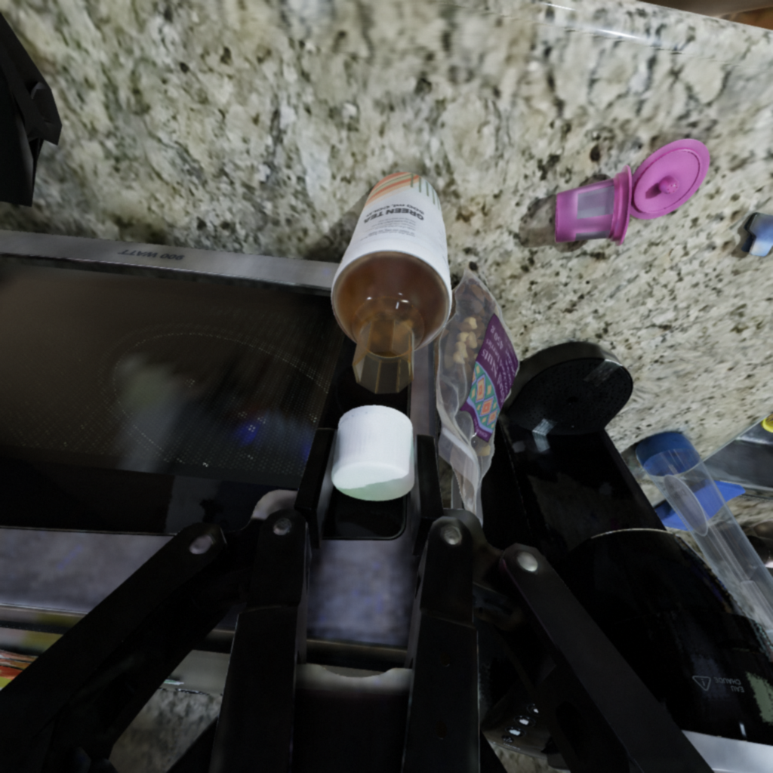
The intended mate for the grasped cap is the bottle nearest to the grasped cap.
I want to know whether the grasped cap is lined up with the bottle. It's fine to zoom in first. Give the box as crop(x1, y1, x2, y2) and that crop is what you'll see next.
crop(220, 290, 440, 510)
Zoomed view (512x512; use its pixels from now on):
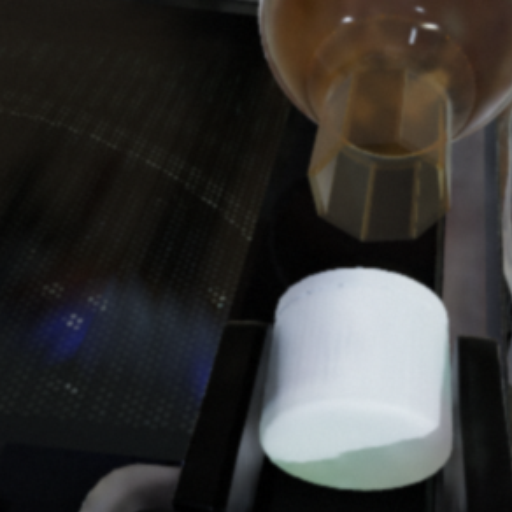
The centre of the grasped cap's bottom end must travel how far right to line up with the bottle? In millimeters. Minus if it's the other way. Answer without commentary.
0.4
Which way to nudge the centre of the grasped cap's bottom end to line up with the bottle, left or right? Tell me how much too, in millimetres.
0.4 mm right
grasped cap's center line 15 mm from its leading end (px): [354, 398]
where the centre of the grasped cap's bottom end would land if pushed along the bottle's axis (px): [370, 254]
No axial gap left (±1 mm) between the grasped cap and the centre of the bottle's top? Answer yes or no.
no
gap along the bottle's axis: 16.4 mm
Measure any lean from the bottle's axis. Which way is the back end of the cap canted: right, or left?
It's canted right.
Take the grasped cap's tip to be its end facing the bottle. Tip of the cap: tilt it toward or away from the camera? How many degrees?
Away, 4.8°
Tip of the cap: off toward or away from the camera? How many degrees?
Toward, 4.8°
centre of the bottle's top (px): [379, 192]
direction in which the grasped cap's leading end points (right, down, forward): [0.05, -0.75, 0.66]
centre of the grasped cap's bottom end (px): [361, 321]
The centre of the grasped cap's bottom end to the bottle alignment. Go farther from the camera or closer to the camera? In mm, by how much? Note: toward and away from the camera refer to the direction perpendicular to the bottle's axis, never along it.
15.8 mm closer
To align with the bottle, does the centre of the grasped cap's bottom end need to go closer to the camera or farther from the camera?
closer
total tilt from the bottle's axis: 5.1°
